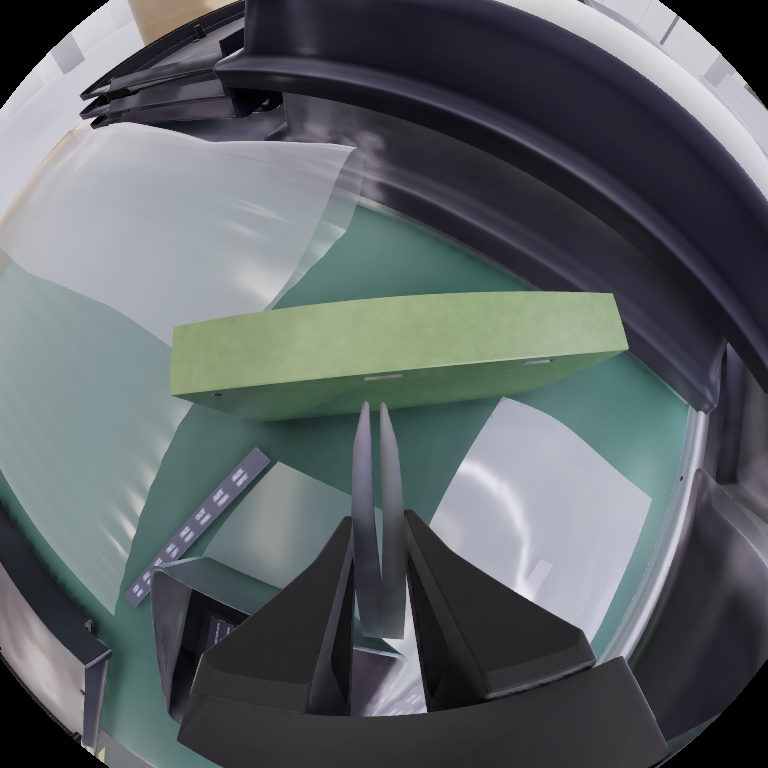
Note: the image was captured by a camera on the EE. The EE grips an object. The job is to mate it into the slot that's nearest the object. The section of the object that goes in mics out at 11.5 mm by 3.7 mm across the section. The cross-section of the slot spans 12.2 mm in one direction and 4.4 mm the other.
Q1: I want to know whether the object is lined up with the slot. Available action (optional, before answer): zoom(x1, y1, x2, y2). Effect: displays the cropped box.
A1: zoom(240, 310, 470, 540)
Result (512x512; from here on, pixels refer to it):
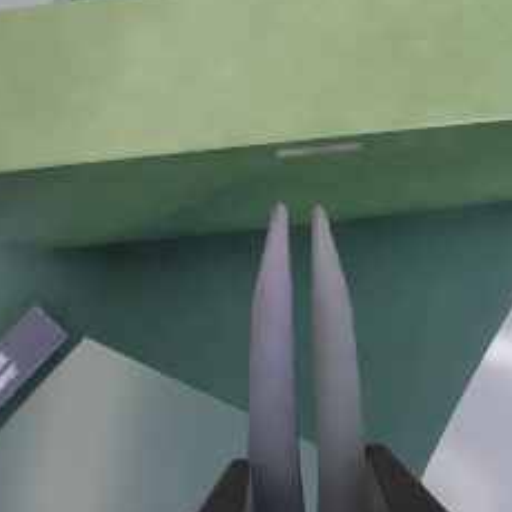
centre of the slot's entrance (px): [320, 149]
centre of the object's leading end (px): [298, 201]
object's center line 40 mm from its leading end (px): [307, 458]
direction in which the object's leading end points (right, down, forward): [-0.03, -1.00, -0.08]
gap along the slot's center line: 7.1 mm
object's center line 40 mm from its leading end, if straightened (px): [330, 483]
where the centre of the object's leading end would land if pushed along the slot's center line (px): [292, 152]

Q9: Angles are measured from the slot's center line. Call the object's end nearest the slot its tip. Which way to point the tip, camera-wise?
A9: Away from the camera.

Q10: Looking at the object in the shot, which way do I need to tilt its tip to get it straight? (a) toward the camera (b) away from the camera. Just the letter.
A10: b

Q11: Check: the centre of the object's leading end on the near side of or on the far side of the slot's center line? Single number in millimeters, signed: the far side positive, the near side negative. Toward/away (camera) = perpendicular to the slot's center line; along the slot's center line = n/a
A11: -0.2

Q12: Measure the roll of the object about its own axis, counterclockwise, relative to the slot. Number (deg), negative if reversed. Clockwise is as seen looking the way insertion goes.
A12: +8

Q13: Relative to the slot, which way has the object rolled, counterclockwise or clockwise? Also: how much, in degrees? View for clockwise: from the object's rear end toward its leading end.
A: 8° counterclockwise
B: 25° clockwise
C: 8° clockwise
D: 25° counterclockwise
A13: A

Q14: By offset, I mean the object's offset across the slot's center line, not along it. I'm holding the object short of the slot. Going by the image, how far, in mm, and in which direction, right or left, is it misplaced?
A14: 3.9 mm, left

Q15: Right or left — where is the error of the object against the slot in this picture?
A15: Left

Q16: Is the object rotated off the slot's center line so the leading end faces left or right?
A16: right
